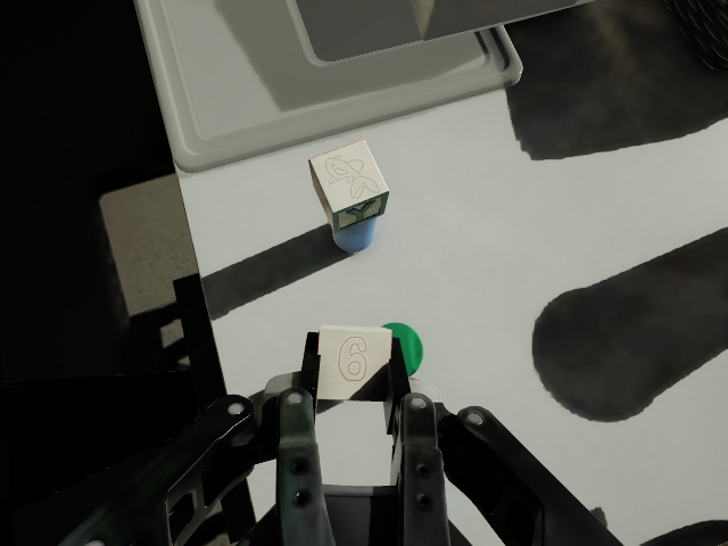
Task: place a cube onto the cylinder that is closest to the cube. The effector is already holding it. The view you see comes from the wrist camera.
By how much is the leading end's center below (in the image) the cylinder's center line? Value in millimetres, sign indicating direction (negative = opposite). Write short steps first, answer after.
Leading end at x=349, y=356, cylinder at x=395, y=350
Gap along the axis ≈ 7.2 mm
Pushed straight on, it lands at x=349, y=356
Its miss has a component of 5.6 px toward the bottom of the picture
Scale that way ≈ 2.01 px/mm
Offset = 5.6 / 2.01 = 2.8 mm
Final answer: +2.8
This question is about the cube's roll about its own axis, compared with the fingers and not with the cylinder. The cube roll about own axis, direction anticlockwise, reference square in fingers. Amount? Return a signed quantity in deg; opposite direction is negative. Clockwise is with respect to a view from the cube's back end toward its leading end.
+1
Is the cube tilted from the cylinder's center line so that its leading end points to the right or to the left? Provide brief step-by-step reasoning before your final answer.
Leading end at x=349, y=356
30 mm back along its center line: x=353, y=365
If it were straight, that would be at x=349, y=354
The difference has a component of 4.3 px to the right
At about 2.44 px/mm, that's 4.3 / 2.44 = 1.8 mm
Its back end leans asin(1.8 / 30) = 3° that way, so its leading end points to the left
Final answer: Left
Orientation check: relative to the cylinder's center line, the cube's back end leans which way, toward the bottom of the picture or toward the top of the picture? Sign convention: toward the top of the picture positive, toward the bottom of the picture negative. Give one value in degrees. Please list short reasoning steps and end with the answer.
Leading end at x=349, y=356
30 mm back along its center line: x=353, y=365
If it were straight, that would be at x=349, y=354
The difference has a component of 10.1 px toward the bottom of the picture
At about 2.5 px/mm, that's 10.1 / 2.5 = 4.0 mm
Its back end leans asin(4.0 / 30) = 8° that way, so its leading end points toward the top of the picture
Final answer: -8
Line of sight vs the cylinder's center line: 7°
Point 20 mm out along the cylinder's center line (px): x=401, y=349
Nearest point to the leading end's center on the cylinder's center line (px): x=397, y=350
